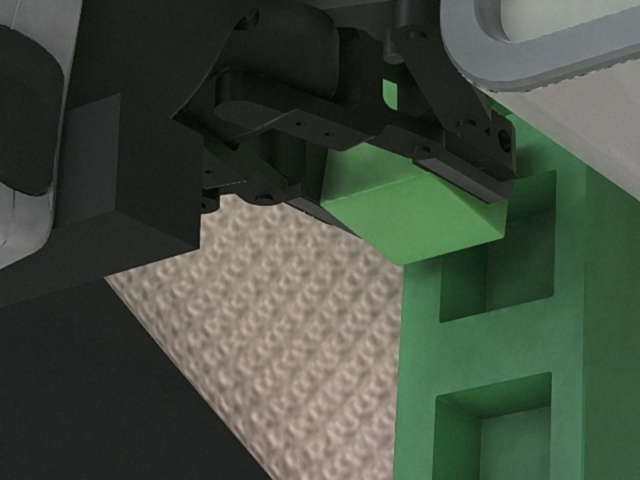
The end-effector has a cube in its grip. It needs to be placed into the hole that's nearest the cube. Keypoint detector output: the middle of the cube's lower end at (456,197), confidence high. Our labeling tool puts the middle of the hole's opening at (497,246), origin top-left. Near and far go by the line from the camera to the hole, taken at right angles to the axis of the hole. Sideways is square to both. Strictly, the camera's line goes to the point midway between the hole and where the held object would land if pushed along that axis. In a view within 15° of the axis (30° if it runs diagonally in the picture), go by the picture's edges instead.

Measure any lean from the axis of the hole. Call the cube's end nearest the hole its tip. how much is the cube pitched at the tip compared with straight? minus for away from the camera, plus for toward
+4°
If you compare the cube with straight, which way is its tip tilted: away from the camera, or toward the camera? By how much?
Toward the camera, 4 degrees
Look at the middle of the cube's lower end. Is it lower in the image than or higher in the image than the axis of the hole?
Higher
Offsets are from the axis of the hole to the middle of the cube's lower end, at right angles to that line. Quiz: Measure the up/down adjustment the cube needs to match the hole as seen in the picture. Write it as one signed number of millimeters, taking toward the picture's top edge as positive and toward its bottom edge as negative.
-5 mm
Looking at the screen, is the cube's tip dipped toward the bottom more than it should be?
Yes
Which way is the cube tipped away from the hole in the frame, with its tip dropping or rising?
dropping
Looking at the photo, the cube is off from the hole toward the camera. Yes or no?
No
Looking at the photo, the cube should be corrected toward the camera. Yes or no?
Yes
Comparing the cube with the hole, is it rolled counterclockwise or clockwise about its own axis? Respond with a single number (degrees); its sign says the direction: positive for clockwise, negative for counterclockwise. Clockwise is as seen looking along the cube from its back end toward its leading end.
-1
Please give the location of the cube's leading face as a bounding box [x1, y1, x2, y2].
[396, 127, 516, 268]
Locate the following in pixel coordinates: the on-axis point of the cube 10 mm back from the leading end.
(435,179)
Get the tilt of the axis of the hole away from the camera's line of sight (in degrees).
42°
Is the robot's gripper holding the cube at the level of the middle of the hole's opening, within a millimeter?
No
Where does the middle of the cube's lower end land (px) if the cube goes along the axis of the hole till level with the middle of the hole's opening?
(475,209)
